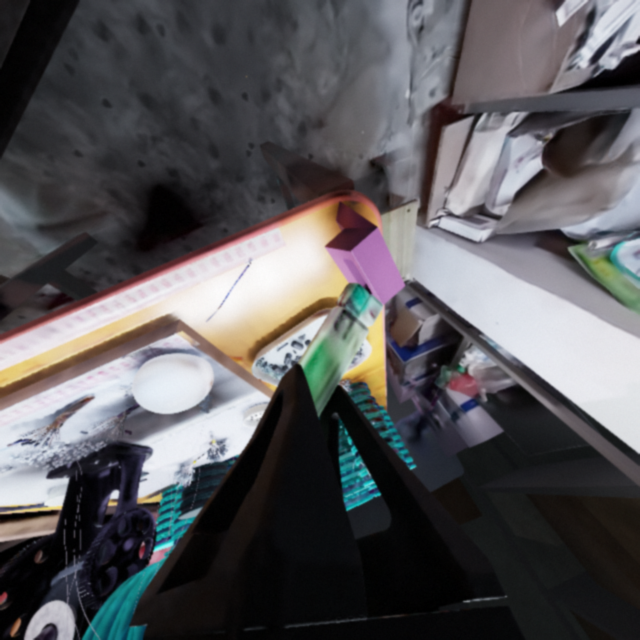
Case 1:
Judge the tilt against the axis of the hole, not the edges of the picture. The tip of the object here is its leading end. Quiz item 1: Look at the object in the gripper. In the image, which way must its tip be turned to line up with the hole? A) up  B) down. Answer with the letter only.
B

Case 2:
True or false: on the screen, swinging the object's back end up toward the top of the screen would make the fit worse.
False

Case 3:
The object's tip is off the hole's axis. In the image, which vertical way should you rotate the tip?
Down

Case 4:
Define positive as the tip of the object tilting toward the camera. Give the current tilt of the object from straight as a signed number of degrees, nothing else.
-6

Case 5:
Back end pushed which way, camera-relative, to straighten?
Away from the camera.

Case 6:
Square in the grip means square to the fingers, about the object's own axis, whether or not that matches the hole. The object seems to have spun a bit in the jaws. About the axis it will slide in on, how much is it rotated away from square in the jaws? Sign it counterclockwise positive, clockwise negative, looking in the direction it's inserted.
-7°

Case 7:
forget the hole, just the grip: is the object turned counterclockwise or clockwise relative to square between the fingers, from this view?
clockwise

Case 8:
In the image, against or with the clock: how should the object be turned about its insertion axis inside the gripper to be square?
against the clock

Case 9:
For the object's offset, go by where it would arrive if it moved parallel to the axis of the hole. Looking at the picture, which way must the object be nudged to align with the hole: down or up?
Up

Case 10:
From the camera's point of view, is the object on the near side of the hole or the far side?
The near side.

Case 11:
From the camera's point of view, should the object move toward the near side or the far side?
Toward the far side.

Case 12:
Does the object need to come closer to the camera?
No.
